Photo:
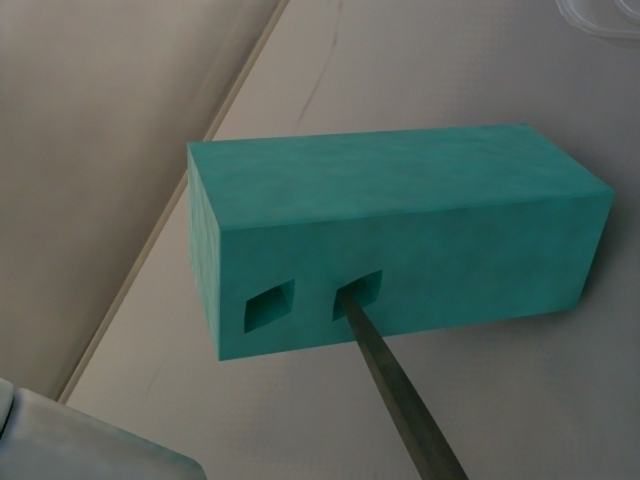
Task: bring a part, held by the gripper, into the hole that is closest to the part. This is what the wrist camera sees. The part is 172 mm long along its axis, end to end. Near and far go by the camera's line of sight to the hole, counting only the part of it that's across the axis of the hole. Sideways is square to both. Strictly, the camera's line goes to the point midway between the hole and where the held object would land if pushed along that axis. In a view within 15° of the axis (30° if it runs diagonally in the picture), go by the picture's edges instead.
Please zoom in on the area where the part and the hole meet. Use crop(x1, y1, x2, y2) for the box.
crop(200, 210, 420, 430)
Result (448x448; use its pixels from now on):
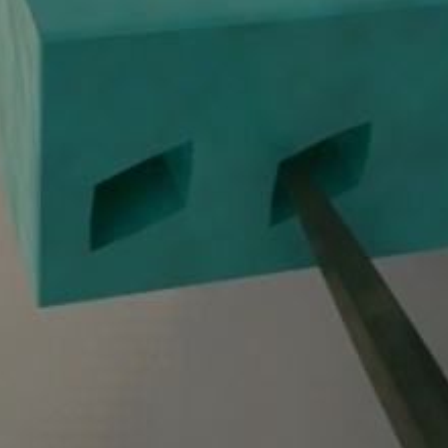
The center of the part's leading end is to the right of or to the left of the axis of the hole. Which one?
left
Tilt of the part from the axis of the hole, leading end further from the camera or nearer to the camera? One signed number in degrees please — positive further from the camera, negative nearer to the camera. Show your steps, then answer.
Leading end at (290, 167)
20 mm back along its center line: (376, 325)
If it were straight, that would be at (371, 313)
The difference has a component of 13.7 px further from the camera
At about 8.3 px/mm, that's 13.7 / 8.3 = 1.7 mm
Its back end leans asin(1.7 / 20) = 5° that way, so its leading end points nearer to the camera
=> -5
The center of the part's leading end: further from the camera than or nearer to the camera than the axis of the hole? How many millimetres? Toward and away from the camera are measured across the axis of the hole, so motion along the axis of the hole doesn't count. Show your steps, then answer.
Leading end at (290, 167), hole at (320, 173)
Gap along the axis ≈ 0.9 mm
Pushed straight in, it lands at (286, 161)
Its miss has a component of 26.9 px nearer to the camera
Scale that way ≈ 8.01 px/mm
Offset = 26.9 / 8.01 = 3.4 mm
=> nearer, 3.4 mm
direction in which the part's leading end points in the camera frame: [-0.33, -0.59, 0.74]
